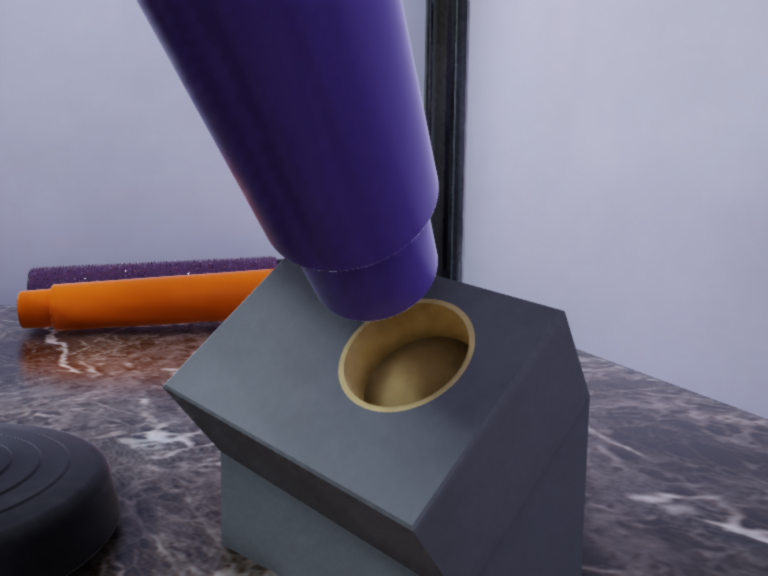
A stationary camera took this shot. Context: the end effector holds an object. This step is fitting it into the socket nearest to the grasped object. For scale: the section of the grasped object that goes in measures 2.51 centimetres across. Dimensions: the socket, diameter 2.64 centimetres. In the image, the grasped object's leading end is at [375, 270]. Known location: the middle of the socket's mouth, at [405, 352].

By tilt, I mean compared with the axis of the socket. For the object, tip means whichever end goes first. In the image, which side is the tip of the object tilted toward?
Left
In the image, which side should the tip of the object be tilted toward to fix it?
Right
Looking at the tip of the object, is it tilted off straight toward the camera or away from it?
Away
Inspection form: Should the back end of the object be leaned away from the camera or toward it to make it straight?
The back end should be leaned 13° away from the camera.
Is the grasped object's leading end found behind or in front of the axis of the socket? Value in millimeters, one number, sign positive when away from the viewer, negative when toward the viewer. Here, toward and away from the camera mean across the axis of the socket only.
7.2
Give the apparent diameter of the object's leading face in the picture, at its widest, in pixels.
127
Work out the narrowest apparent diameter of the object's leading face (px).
98
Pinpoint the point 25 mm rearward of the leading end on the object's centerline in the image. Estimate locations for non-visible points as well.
[343, 181]
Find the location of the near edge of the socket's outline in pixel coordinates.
[427, 396]
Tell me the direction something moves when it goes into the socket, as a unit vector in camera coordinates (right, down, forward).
[0.35, 0.68, 0.64]
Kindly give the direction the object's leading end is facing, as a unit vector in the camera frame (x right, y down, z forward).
[0.21, 0.57, 0.79]
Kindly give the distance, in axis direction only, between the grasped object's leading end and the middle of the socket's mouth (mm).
16.0
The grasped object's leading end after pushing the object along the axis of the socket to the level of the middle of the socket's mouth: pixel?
[403, 325]
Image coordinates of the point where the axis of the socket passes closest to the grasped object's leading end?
[376, 297]
